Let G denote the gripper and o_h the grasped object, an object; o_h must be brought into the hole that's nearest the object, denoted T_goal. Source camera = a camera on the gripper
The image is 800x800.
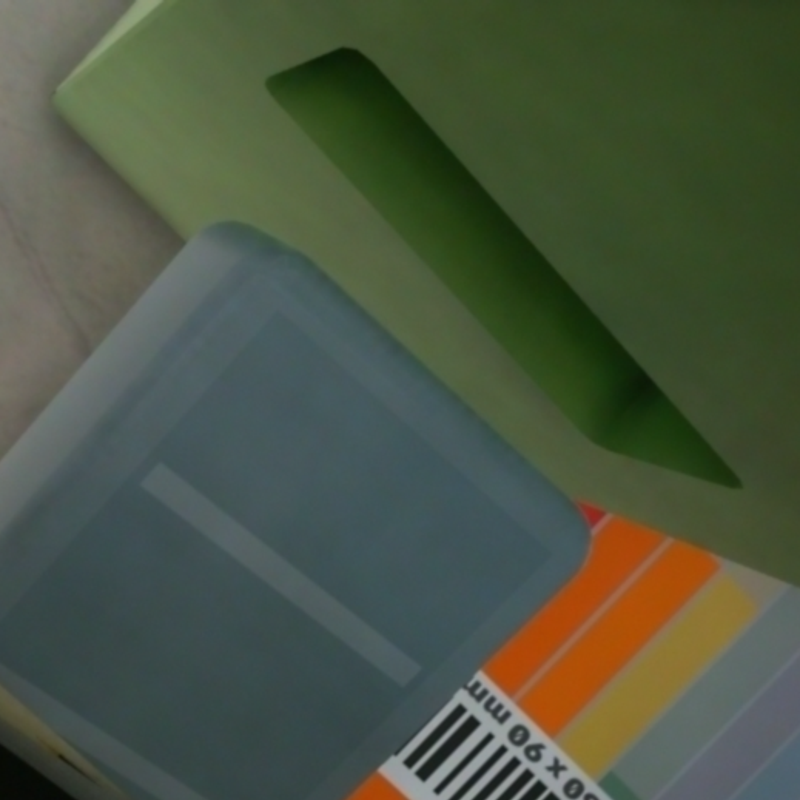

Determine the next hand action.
Swing the object's tail end 8.8° to the near side, pivoting on its leading end. Roll it 4.9° counterclockwise, as seen from its tail end. Shift the object 7.4 mm to the near side. Then slide it straight in.

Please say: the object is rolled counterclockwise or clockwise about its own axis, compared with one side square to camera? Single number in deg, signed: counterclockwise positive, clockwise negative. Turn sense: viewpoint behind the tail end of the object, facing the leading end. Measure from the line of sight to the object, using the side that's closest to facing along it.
-30.3
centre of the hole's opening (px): (495, 279)
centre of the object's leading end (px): (419, 368)
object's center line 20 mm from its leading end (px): (243, 557)
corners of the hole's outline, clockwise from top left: (257, 81), (355, 41), (754, 495), (593, 446)
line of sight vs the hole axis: 71.3°
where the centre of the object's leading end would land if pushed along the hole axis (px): (477, 307)
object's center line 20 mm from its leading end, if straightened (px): (241, 559)
